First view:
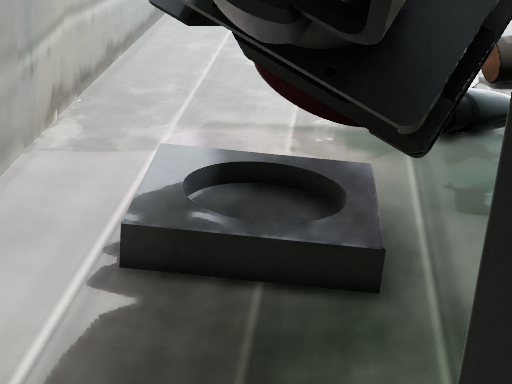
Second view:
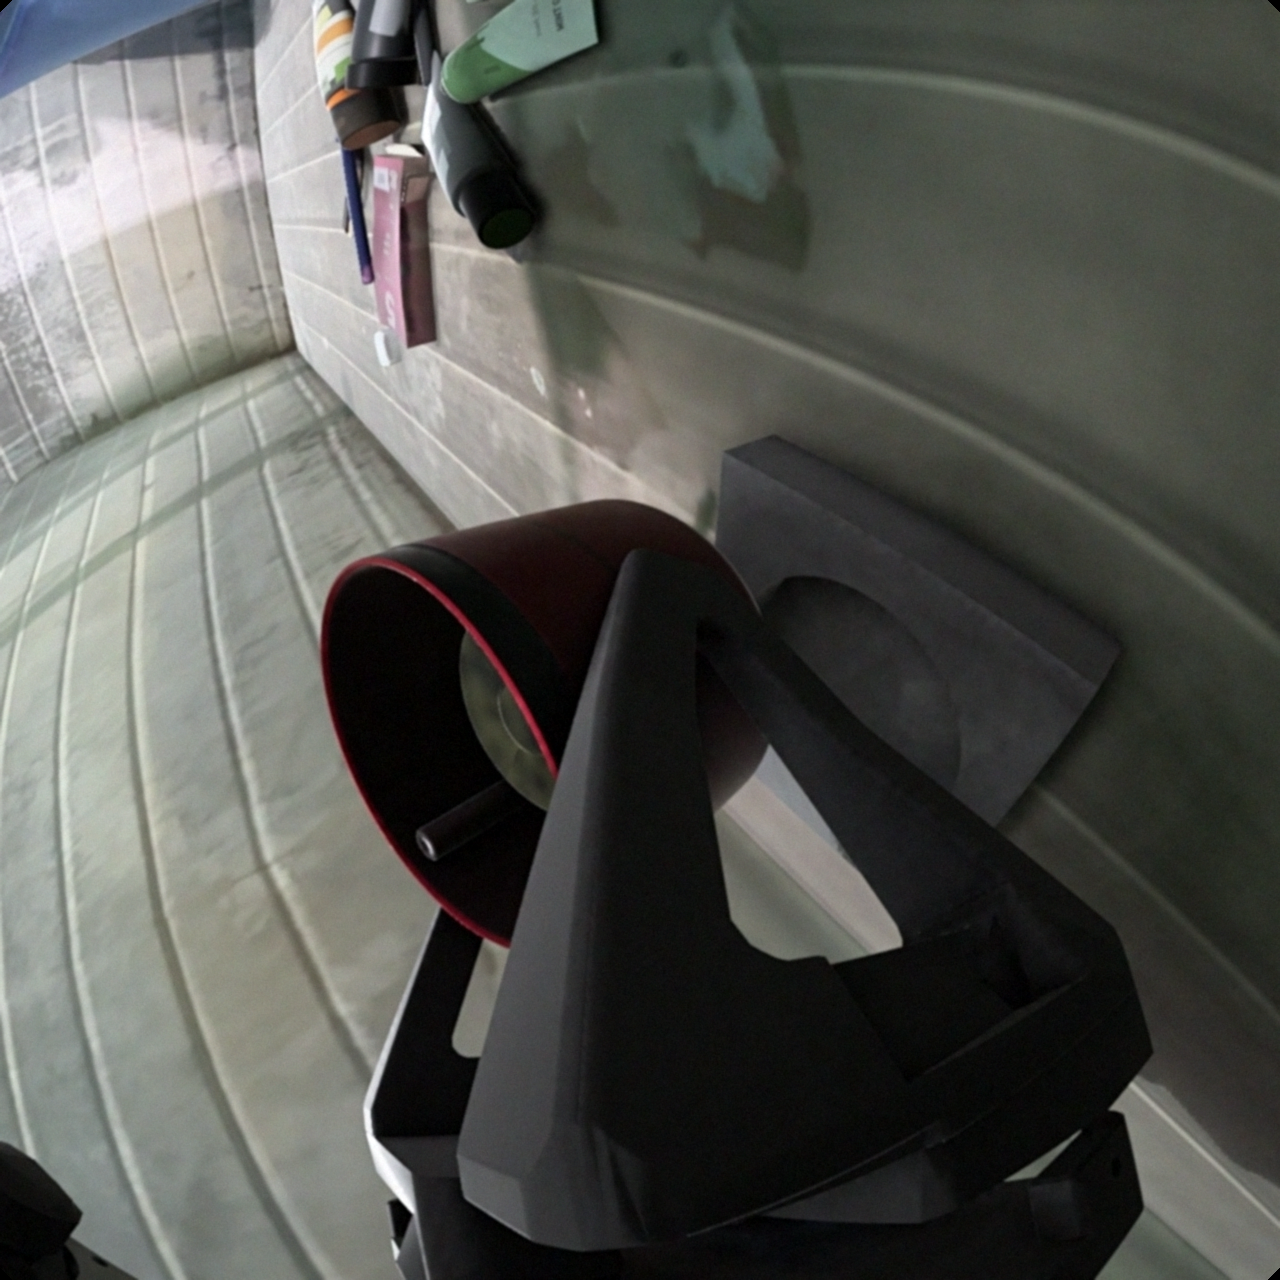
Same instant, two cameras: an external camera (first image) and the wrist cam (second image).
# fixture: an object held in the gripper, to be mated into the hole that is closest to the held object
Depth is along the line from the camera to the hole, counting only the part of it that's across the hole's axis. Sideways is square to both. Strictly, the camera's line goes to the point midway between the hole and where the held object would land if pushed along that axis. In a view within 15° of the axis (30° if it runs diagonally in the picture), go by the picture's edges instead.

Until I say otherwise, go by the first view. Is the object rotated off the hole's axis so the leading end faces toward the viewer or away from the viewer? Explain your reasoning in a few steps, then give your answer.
Leading end at (324, 81)
10 mm back along its center line: (334, 61)
If it were straight, that would be at (327, 58)
The difference has a component of 1.2 px toward the viewer
At about 0.55 px/mm, that's 1.2 / 0.55 = 2.2 mm
Its rear end leans asin(2.2 / 10) = 13° that way, so its leading end points away from the viewer
=> Away
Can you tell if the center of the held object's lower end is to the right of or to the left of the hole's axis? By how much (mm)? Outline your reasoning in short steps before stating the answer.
Leading end at (324, 81), hole at (265, 189)
Gap along the axis ≈ 40.8 mm
Pushed straight in, it lands at (314, 172)
Its miss has a component of 47.6 px to the right
Scale that way ≈ 2.37 px/mm
Offset = 47.6 / 2.37 = 20.1 mm
=> Right, 20.1 mm
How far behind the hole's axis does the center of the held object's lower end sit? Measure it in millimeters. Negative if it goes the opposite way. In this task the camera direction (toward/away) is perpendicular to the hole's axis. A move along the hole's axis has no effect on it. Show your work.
The first view: leading end at (324, 81), hole at (265, 189)
The second view: leading end at (631, 662), hole at (837, 709)
Let g be the gap along the axis, d the offset away from the first view's camera, and s the offset to the right in the first view
s ≈ 20.1 mm
In the first view it looks 47.5 mm out along the axis: 0.93 g + 0.36 d - 0.01 s = 47.5
In the second view it looks -32.1 mm across the axis (down is positive): -0.93 d - 0.36 s = -32.1
Solving: g = 40.9 mm, d = 26.7 mm
=> 26.7
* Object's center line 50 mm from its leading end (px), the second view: (424, 771)
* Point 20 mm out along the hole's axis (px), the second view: (780, 753)
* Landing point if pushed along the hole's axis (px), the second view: (770, 585)
